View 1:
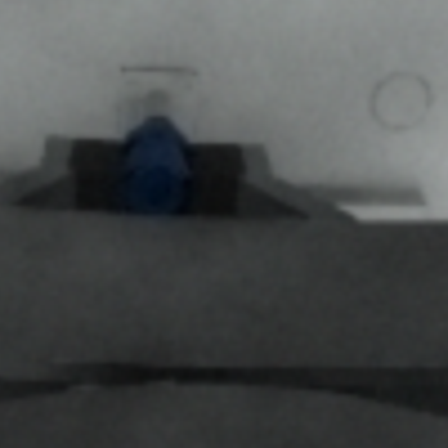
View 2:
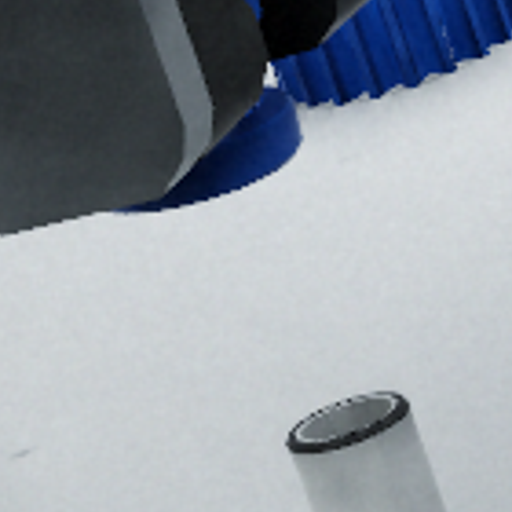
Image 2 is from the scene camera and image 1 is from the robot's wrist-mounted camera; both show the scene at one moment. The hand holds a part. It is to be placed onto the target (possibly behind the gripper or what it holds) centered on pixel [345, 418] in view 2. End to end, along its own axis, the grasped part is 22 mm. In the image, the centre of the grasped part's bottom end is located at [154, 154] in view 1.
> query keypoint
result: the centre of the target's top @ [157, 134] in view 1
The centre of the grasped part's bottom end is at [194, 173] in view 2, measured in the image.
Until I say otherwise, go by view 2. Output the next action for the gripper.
Swing the part's rear end 4° left, pivoting on its leading end. Move the part 3.8 mm right and 1.1 mm towards the camera. Then guide it straight on.
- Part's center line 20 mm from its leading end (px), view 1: [155, 209]
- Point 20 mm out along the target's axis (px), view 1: [157, 176]
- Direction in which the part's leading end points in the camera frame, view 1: [-0.03, -0.35, 0.94]
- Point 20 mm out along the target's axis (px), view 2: [244, 133]
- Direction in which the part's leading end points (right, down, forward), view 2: [0.24, 0.93, 0.28]
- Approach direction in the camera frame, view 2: [0.31, 0.91, 0.27]
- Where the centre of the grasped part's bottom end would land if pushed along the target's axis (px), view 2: [288, 433]
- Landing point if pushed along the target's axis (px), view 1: [154, 118]
